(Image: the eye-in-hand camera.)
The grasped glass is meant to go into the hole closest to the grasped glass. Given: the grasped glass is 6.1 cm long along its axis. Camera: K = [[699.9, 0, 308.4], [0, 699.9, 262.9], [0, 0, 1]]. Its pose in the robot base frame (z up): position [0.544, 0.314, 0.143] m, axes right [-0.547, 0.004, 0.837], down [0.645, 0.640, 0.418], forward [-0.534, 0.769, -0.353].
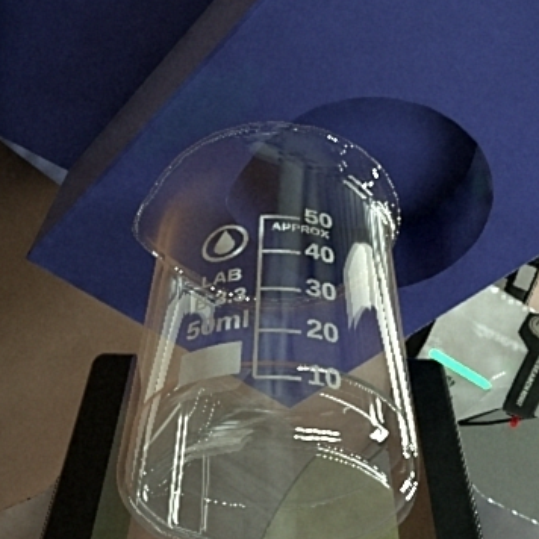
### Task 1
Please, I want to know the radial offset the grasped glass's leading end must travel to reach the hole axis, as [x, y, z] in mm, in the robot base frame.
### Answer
[-9.5, -1.8, 15.4]
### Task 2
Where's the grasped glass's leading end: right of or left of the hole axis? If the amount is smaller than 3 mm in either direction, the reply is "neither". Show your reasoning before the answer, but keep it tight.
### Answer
Leading end at (266, 221), hole at (357, 204)
Gap along the axis ≈ 3.9 mm
Pushed straight in, it lands at (268, 208)
Its miss has a component of 89.0 px left
Scale that way ≈ 4.94 px/mm
Offset = 89.0 / 4.94 = 18.0 mm
Answer: Left
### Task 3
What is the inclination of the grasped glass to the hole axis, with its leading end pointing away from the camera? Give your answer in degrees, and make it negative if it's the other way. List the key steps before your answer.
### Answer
Leading end at (266, 221)
50 mm back along its center line: (258, 445)
If it were straight, that would be at (238, 437)
The difference has a component of 6.8 px away from the camera
At about 3.72 px/mm, that's 6.8 / 3.72 = 1.8 mm
Its back end leans asin(1.8 / 50) = 2° that way, so its leading end points towards the camera
Answer: -2
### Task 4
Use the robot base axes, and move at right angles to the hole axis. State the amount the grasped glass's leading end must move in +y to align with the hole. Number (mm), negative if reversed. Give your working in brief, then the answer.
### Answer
Move right ≈ 18.0 mm, along [-0.51, 0.04, 0.86]
Move away from the camera ≈ -2.5 mm, along [0.13, 0.99, 0.03]
y: 18.0 × 0.04 + -2.5 × 0.99 = -1.8 mm
Answer: -1.8
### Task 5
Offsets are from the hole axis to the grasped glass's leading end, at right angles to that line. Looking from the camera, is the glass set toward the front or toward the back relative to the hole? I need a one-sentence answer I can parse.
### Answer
It is set toward the back.
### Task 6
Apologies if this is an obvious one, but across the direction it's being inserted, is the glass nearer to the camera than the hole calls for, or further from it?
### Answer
further
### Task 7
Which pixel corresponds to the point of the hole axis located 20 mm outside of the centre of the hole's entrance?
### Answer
(359, 273)
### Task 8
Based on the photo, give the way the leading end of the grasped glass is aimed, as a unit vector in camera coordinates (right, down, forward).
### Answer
[-0.02, -0.71, 0.70]
